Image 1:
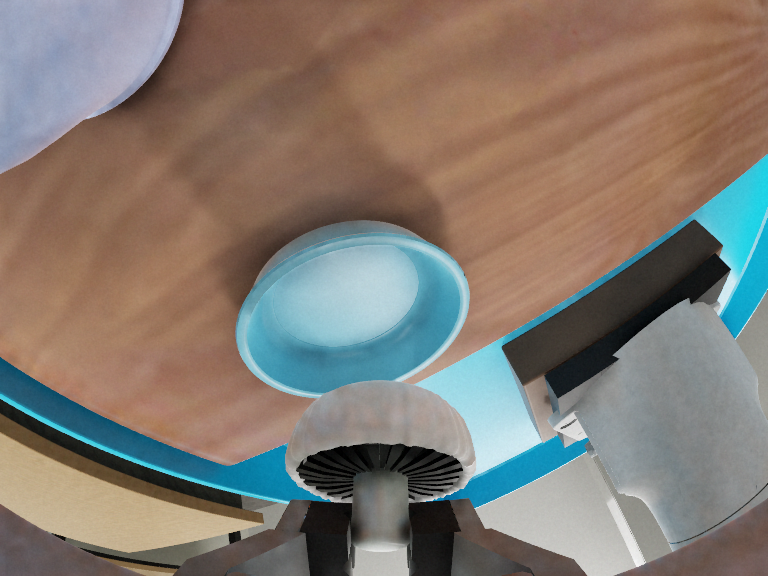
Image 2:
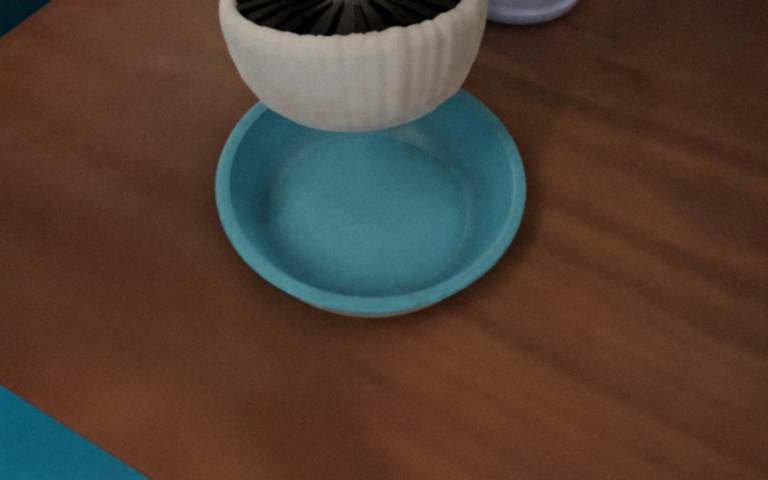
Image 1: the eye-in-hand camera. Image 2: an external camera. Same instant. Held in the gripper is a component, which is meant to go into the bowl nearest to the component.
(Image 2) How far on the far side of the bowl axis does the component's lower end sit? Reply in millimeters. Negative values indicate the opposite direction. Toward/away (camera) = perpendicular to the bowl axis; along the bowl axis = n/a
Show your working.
Image 2: leading end at (361, 88), bowl at (371, 168)
Image 1: leading end at (381, 416), bowl at (358, 336)
Let g be the gap along the axis, d the offset away from image 2's camera, and s the offset to the right in image 2
s ≈ -2.2 mm
In image 2 it looks 15.4 mm out along the axis: 0.63 g + 0.78 d + 0.01 s = 15.4
In image 1 it looks 22.3 mm out along the axis: 0.79 g - 0.41 d - 0.46 s = 22.3
Solving: g = 26.2 mm, d = -1.4 mm
So: -1.4

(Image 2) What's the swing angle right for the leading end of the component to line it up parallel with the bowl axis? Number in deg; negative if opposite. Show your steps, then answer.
Leading end at (361, 88)
10 mm back along its center line: (356, 37)
If it were straight, that would be at (360, 45)
The difference has a component of 4.0 px left
At about 5.57 px/mm, that's 4.0 / 5.57 = 0.7 mm
Its back end leans asin(0.7 / 10) = 4° that way, so its leading end points right
So: -4

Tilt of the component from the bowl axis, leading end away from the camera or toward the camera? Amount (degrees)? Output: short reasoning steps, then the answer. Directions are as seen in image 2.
If it were straight, the component would be seen about 47° from end-on
It's seen about 63° from end-on
Its back end leans 63 - 47 = 16° away from the camera, so its leading end points toward the camera
So: Toward, 16 deg

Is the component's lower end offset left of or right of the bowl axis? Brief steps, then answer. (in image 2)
Leading end at (361, 88), bowl at (371, 168)
Gap along the axis ≈ 26.2 mm
Pushed straight in, it lands at (362, 173)
Its miss has a component of 9.5 px left
Scale that way ≈ 4.26 px/mm
Offset = 9.5 / 4.26 = 2.2 mm
So: Left
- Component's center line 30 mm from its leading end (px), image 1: (380, 524)
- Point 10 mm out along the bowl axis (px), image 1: (366, 362)
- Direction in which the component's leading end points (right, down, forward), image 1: [0.00, -0.62, 0.78]
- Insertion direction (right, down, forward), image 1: [-0.26, -0.67, 0.69]
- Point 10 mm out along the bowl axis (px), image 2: (372, 139)
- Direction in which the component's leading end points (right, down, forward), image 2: [0.05, 0.74, 0.68]
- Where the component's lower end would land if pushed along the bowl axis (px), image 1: (358, 341)

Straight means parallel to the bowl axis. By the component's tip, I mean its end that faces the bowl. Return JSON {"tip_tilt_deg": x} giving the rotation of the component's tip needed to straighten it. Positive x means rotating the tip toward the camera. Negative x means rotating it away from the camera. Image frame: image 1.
{"tip_tilt_deg": 8}
